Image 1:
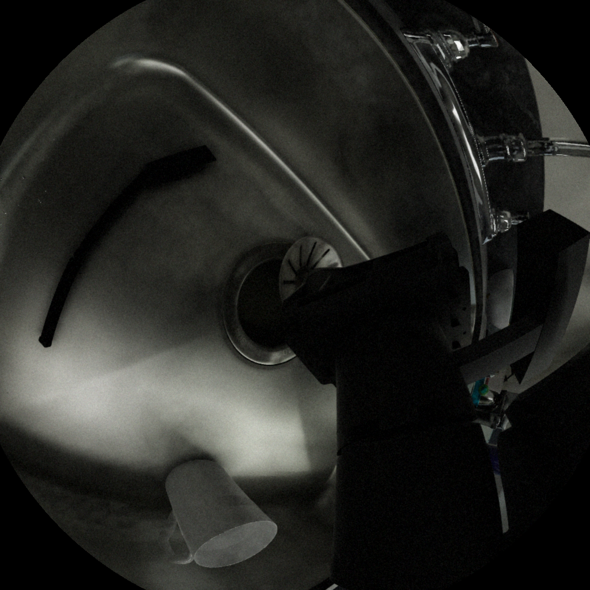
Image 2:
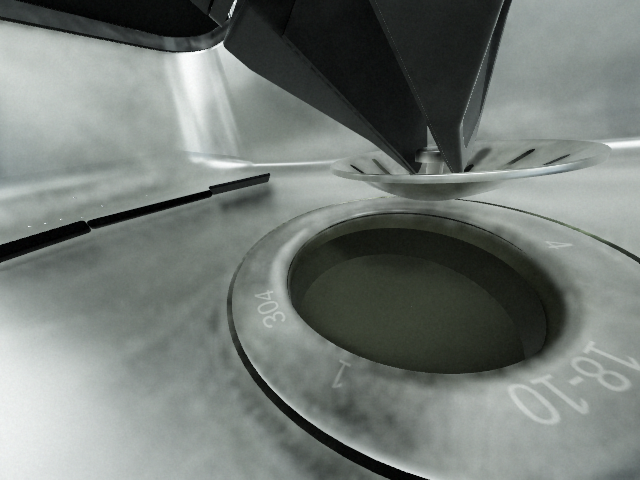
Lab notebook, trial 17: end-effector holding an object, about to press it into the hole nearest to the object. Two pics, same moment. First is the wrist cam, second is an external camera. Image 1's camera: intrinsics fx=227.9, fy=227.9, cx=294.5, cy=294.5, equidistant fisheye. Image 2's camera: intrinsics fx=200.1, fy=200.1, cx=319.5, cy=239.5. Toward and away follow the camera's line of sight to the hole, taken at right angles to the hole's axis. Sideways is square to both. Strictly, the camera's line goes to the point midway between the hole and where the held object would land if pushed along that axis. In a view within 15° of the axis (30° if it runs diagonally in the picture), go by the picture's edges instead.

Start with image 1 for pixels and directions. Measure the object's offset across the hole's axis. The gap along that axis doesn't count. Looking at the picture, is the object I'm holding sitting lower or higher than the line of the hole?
higher
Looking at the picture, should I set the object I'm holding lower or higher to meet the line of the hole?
lower
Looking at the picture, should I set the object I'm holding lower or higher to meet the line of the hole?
lower
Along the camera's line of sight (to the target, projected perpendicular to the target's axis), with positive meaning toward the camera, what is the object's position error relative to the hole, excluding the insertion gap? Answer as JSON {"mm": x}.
{"mm": -17.4}
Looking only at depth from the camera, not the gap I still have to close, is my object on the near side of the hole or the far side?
It's on the far side.
